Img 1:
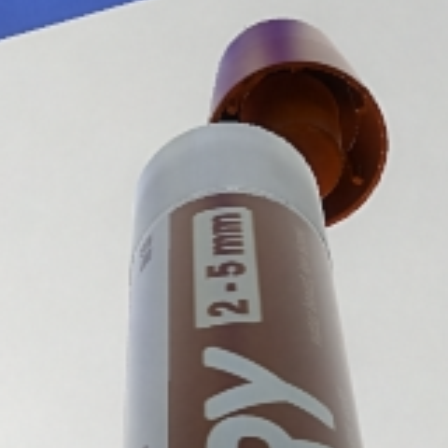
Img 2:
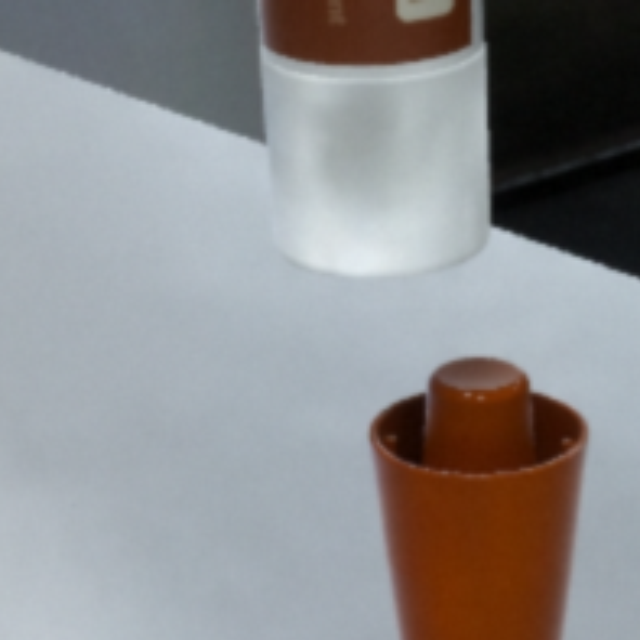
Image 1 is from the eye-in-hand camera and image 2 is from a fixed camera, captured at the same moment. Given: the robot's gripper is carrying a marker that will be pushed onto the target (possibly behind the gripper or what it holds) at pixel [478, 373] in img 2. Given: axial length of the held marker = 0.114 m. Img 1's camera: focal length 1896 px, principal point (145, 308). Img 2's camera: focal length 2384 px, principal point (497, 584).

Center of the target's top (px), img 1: (300, 167)
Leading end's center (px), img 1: (226, 208)
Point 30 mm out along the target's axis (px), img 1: (329, 291)
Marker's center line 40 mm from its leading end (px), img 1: (239, 413)
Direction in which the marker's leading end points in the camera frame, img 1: [0.01, -0.44, 0.90]
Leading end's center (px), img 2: (382, 239)
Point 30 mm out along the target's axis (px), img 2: (474, 27)
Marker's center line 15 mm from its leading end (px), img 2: (373, 61)
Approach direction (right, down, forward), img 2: [0.01, 0.88, 0.48]
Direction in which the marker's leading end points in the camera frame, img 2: [0.02, 0.87, 0.49]
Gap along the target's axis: 13.2 mm
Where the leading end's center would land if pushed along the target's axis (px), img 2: (387, 387)
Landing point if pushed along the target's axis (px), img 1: (220, 159)

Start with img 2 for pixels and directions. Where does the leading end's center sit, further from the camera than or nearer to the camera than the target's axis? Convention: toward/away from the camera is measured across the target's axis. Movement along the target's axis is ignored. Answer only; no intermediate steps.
Nearer

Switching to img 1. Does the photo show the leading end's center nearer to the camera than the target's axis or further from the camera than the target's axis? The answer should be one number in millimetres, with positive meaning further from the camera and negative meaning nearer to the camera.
-2.5

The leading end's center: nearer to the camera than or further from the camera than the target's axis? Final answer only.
Nearer
